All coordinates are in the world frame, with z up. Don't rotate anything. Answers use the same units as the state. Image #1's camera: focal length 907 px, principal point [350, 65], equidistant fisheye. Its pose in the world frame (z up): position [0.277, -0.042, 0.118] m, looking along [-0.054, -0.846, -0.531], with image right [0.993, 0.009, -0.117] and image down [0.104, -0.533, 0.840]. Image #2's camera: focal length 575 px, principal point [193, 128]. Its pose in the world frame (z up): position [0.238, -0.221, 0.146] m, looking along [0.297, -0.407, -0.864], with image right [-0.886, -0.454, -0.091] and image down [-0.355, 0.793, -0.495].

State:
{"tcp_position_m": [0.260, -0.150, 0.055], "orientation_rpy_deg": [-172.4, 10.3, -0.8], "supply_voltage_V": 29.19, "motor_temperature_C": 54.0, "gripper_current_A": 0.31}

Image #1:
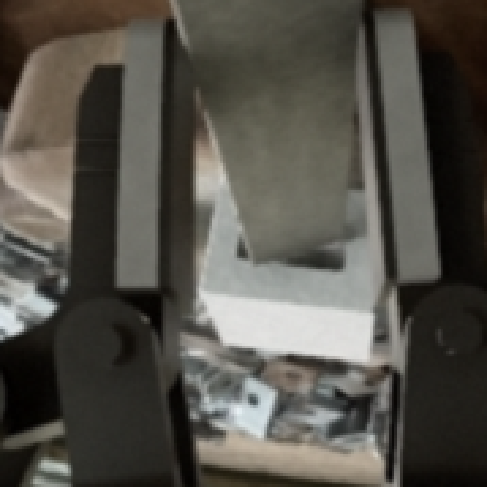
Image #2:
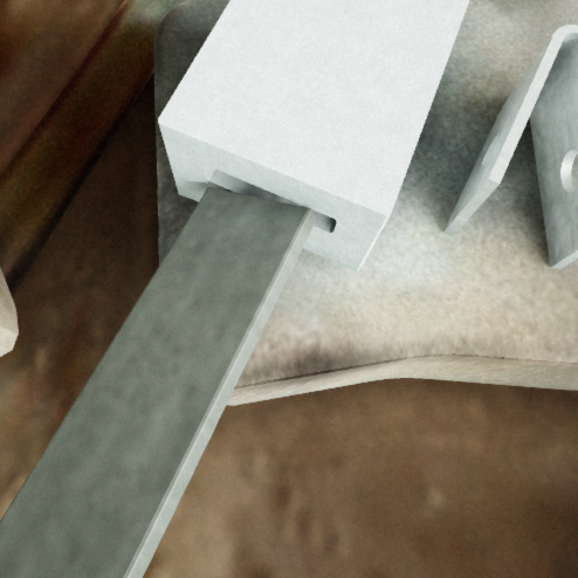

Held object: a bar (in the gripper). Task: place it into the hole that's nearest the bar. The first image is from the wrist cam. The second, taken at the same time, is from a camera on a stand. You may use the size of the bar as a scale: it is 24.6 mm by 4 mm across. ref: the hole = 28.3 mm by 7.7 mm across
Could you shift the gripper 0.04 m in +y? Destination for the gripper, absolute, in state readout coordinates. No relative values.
[0.260, -0.110, 0.055]
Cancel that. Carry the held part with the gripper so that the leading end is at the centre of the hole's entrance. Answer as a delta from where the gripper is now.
[-0.001, -0.001, 0.001]
